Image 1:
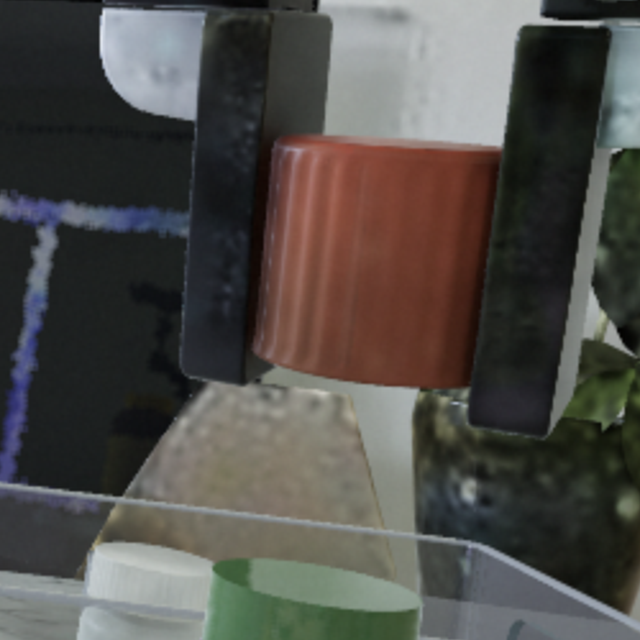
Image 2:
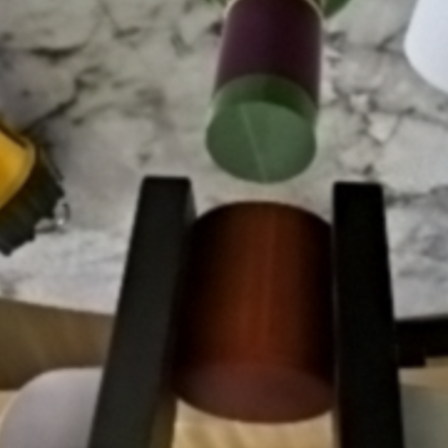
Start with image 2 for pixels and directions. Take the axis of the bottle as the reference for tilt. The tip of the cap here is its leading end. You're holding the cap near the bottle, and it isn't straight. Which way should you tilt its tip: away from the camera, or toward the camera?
away

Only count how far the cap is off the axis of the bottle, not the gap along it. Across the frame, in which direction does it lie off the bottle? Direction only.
right

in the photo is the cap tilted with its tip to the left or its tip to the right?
left

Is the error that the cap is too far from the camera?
No

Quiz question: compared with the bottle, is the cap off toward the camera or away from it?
Toward it
